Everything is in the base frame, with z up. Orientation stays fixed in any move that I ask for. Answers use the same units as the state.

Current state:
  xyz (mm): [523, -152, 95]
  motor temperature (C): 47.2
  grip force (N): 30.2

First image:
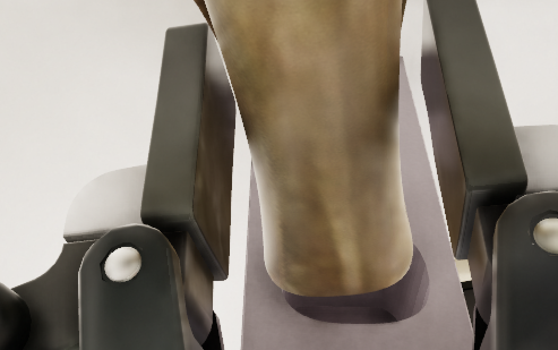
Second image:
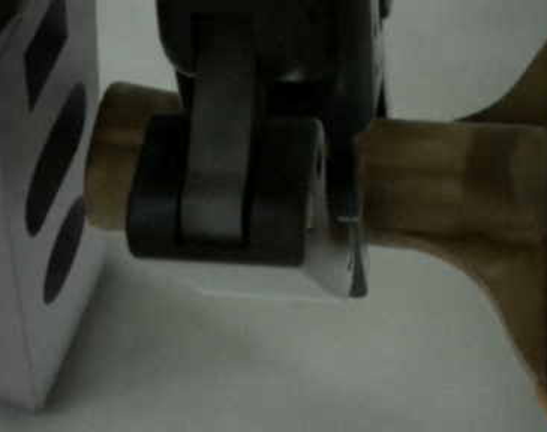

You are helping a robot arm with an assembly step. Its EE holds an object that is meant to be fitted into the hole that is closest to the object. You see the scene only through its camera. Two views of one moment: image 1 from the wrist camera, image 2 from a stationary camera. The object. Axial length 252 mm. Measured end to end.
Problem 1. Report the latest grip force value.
30.2 N
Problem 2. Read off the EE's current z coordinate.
95
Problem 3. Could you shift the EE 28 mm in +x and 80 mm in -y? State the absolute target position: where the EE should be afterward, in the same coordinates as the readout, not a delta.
[551, -232, 95]
